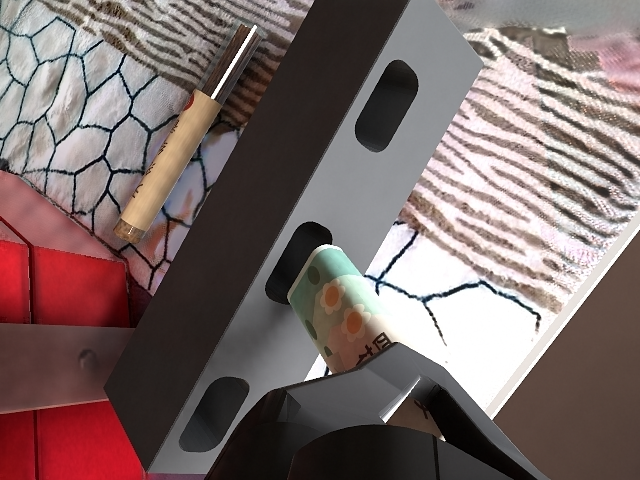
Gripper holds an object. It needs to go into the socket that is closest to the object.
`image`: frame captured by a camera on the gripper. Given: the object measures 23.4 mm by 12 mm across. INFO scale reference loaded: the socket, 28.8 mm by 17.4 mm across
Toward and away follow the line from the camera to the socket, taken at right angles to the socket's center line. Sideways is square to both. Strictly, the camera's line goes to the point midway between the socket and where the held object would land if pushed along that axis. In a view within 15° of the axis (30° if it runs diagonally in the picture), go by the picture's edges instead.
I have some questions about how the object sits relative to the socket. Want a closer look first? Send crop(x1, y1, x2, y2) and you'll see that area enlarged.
crop(140, 140, 440, 440)
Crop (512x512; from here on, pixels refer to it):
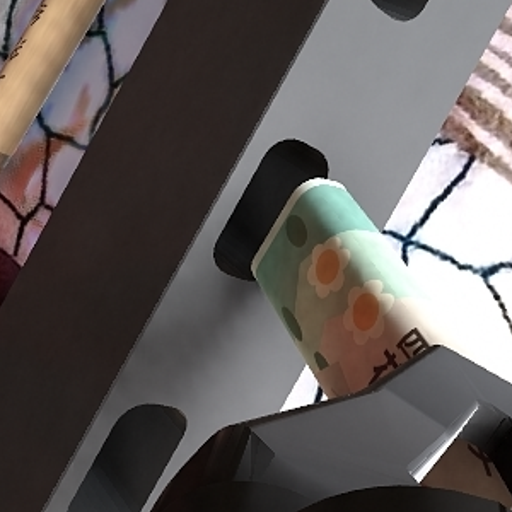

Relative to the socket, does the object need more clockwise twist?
Yes.

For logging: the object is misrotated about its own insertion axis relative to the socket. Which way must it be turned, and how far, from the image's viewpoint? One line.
clockwise 11 degrees

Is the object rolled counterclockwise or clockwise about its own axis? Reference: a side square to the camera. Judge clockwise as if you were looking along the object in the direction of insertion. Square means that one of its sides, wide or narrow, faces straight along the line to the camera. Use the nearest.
Counterclockwise

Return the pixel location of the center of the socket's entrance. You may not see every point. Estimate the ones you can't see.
(272, 211)

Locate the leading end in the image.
(296, 229)

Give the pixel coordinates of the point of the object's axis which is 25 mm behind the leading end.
(360, 321)

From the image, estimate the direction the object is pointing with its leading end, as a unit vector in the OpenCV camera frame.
[-0.43, -0.56, 0.71]

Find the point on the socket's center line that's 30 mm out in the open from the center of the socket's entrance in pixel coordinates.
(373, 285)

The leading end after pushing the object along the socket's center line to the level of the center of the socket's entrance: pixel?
(273, 211)
